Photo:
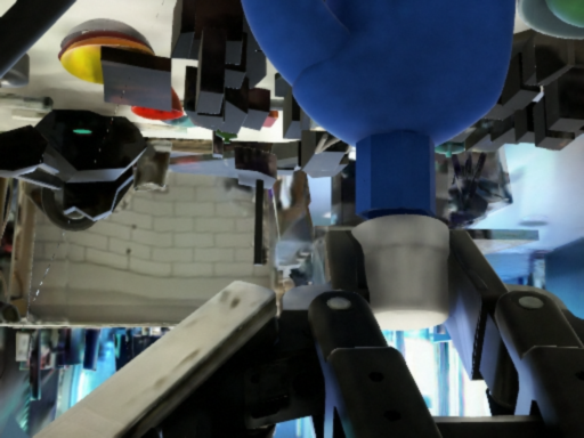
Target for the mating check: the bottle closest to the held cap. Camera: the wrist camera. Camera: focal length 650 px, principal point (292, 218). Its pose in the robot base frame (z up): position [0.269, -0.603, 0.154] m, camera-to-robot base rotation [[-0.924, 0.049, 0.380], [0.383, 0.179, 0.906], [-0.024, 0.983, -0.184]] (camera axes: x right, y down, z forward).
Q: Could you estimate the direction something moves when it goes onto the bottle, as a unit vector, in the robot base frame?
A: [0.00, 0.00, -1.00]
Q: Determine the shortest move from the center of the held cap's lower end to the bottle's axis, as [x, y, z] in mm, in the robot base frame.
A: [-0.4, -4.7, 0.0]
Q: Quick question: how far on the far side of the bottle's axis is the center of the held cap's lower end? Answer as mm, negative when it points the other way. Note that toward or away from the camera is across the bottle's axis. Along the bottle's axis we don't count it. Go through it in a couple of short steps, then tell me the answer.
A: Leading end at (398, 233), bottle at (395, 214)
Gap along the axis ≈ 4.1 mm
Pushed straight on, it lands at (398, 218)
Its miss has a component of 3.4 px further from the camera
Scale that way ≈ 0.74 px/mm
Offset = 3.4 / 0.74 = 4.6 mm
Answer: 4.6
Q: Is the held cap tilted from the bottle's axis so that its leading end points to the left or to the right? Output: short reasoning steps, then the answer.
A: Leading end at (398, 233)
20 mm back along its center line: (403, 309)
If it were straight, that would be at (399, 312)
The difference has a component of 4.4 px to the right
At about 4.07 px/mm, that's 4.4 / 4.07 = 1.1 mm
Its tail end leans asin(1.1 / 20) = 3° that way, so its leading end points to the left
Answer: Left
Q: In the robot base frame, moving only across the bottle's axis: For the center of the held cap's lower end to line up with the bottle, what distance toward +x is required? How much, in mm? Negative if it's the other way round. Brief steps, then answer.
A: Move to the right ≈ -0.7 mm, along [-0.97, 0.23, 0.00]
Move further from the camera ≈ -4.7 mm, along [0.23, 0.97, 0.00]
x: -0.7 × -0.97 + -4.7 × 0.23 = -0.4 mm
Answer: -0.4
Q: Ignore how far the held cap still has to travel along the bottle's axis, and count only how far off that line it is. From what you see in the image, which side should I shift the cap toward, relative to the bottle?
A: The left
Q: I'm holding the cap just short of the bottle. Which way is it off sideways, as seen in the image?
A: Right.
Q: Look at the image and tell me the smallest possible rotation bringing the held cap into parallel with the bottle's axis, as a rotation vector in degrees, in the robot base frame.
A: [-12, 6, 0]
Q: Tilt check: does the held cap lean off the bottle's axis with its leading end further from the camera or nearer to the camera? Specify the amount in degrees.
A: Further, 13°
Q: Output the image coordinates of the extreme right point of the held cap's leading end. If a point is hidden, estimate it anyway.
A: (448, 231)
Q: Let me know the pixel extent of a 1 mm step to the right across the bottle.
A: 4.0
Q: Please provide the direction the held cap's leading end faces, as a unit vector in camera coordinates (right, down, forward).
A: [0.01, -0.91, 0.40]
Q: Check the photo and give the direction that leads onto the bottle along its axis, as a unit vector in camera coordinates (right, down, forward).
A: [0.02, -0.98, 0.18]
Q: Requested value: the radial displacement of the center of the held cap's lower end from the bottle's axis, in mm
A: 4.7 mm
